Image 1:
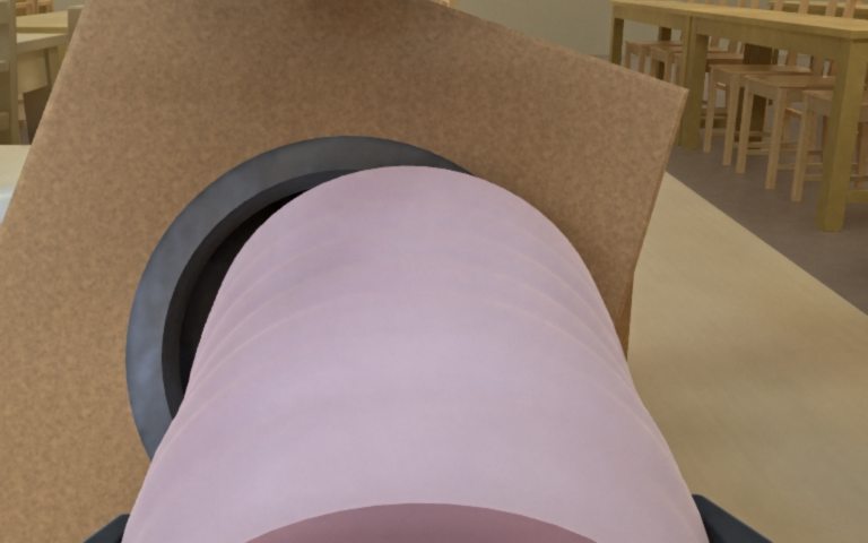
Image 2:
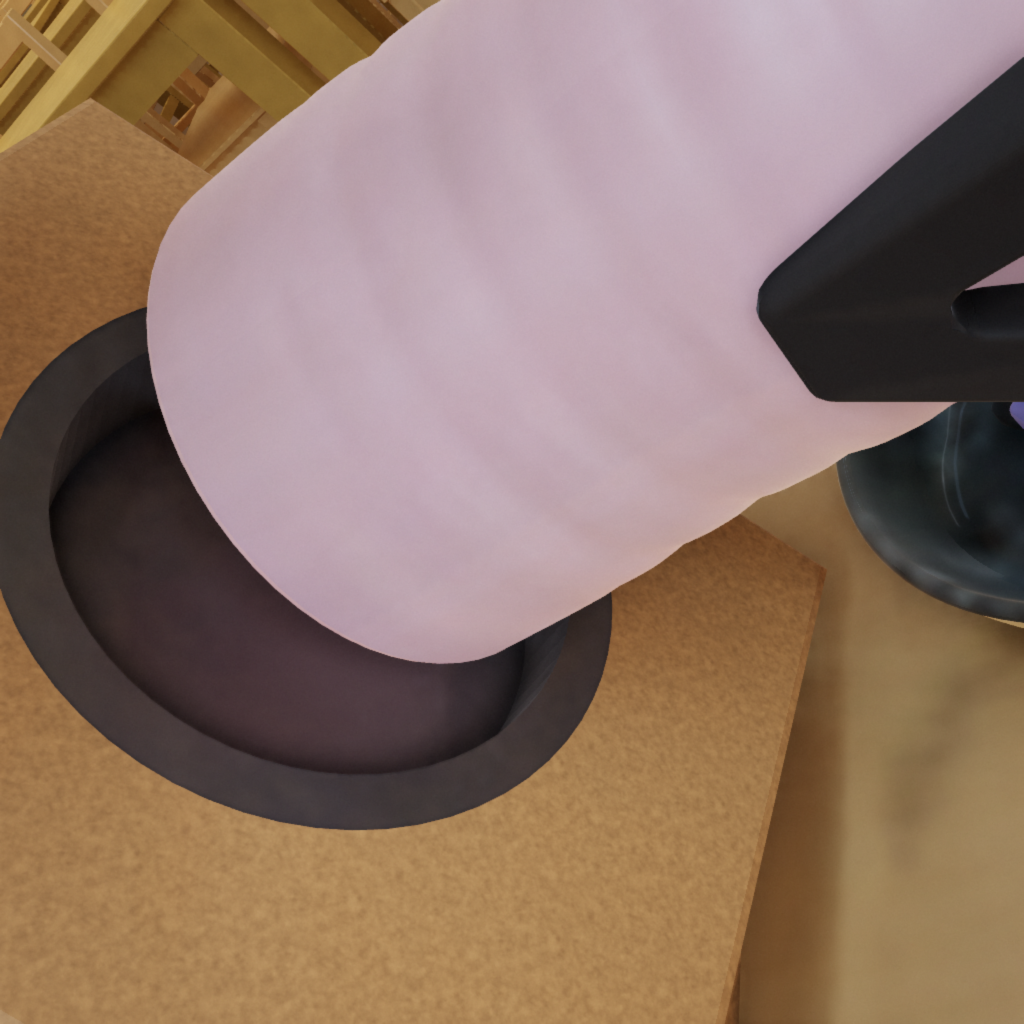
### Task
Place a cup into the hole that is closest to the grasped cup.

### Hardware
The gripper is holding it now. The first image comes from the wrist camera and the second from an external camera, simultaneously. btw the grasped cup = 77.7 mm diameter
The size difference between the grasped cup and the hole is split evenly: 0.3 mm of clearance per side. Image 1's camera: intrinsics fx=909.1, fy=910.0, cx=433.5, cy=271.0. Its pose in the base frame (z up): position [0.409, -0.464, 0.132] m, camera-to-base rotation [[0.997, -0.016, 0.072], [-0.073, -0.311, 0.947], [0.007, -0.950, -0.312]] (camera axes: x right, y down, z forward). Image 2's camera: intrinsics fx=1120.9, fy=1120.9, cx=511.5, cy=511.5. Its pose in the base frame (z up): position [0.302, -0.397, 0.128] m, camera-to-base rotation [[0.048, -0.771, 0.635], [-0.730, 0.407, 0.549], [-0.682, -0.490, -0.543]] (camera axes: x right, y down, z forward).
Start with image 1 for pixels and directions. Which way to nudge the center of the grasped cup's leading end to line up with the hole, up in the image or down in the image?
Up

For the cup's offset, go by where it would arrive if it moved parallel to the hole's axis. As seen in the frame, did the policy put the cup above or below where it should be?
Below

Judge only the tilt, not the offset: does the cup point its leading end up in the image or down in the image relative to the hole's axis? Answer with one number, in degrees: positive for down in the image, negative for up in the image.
-21.9

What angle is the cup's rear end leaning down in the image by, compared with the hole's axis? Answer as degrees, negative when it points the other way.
21.9

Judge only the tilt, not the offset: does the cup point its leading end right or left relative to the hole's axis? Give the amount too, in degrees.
Right, 3.1 deg

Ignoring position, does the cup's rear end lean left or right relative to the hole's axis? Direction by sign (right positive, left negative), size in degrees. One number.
-3.1
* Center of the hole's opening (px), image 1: [350, 352]
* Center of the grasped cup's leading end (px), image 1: [409, 360]
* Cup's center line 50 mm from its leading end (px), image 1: [403, 496]
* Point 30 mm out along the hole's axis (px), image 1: [346, 354]
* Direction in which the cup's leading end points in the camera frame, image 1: [-0.01, -0.30, 0.95]
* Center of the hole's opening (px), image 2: [333, 523]
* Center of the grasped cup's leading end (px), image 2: [386, 408]
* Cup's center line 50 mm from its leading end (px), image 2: [658, 231]
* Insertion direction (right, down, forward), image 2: [-0.41, 0.57, 0.72]
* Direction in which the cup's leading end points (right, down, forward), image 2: [-0.71, 0.37, 0.60]
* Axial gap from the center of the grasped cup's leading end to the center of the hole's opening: 15 mm
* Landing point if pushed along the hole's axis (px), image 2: [355, 467]
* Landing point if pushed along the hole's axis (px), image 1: [406, 359]

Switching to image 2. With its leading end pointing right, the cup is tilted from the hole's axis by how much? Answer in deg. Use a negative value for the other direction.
-22.1
